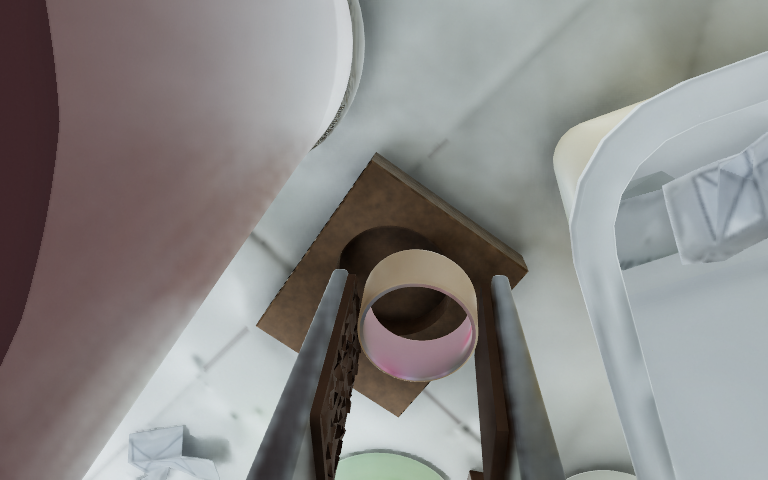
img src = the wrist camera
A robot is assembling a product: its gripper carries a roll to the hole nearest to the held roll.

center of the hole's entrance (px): (393, 282)
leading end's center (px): (420, 298)
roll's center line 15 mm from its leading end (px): (418, 330)
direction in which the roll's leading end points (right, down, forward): [0.09, -0.44, 0.89]
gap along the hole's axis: 14 mm
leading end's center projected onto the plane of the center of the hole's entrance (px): (421, 278)
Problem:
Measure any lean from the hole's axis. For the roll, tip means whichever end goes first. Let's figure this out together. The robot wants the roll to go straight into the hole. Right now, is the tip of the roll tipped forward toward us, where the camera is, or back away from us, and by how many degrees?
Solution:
Forward toward us, 7 degrees.
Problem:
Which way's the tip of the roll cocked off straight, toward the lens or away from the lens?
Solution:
Toward
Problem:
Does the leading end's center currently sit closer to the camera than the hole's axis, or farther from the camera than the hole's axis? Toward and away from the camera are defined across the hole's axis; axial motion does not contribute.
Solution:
closer
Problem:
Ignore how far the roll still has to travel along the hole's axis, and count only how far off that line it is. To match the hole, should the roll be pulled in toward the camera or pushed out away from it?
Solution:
Pushed out
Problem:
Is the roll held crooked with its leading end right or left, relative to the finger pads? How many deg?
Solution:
0°
